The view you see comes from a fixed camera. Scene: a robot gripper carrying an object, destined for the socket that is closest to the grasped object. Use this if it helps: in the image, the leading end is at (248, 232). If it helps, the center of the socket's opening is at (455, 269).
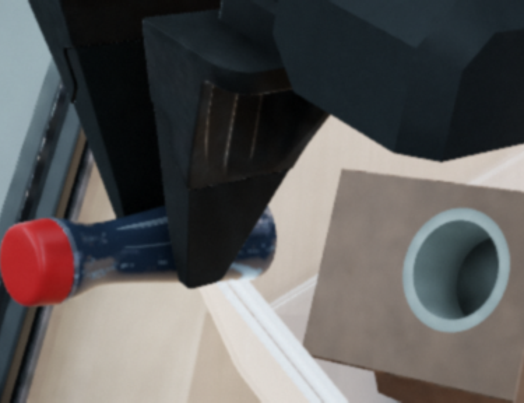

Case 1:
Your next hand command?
Swing the object's tail end 19° up in the image and 6° towards the camera, pivoting on its leading end. Shift the object 0.0068 m up in the image and 0.0148 m towards the camera. Then guide it straight in.
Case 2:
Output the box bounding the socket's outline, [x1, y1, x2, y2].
[412, 220, 498, 319]
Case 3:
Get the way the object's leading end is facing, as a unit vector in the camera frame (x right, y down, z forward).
[0.73, -0.10, 0.68]
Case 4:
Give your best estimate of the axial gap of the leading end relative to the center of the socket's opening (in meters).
0.0671
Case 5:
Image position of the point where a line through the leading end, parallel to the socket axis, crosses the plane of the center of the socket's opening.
(404, 280)
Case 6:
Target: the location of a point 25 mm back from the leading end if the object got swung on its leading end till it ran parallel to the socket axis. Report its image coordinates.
(177, 211)
